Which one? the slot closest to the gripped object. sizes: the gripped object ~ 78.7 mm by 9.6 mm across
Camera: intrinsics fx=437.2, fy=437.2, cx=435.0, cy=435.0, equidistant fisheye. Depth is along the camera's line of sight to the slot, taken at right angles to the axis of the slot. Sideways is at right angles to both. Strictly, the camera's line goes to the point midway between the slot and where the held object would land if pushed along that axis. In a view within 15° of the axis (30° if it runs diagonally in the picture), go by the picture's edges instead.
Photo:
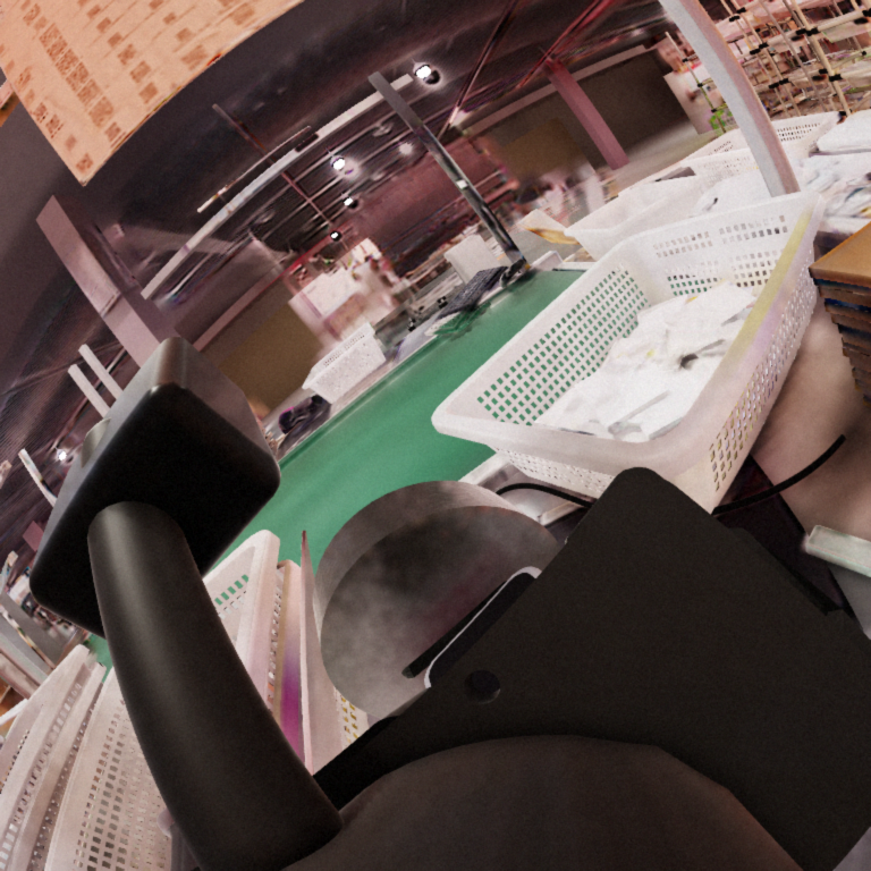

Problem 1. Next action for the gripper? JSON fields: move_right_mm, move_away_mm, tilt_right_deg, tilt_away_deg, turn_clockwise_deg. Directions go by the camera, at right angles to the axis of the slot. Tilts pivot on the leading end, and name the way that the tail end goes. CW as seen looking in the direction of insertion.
{"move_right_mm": -11.4, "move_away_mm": 15.0, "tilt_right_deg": 2, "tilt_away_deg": 12, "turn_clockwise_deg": 6}
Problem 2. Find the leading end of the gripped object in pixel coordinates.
(477, 621)
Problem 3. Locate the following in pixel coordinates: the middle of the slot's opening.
(458, 632)
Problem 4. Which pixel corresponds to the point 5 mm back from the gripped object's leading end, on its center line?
(480, 626)
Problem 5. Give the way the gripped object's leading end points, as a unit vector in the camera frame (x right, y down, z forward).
[-0.20, -0.04, 0.98]
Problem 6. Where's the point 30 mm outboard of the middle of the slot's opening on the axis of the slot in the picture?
(480, 665)
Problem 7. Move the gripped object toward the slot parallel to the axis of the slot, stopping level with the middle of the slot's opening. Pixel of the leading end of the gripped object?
(463, 603)
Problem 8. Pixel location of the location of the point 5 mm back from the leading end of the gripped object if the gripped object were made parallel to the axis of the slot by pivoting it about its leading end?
(481, 627)
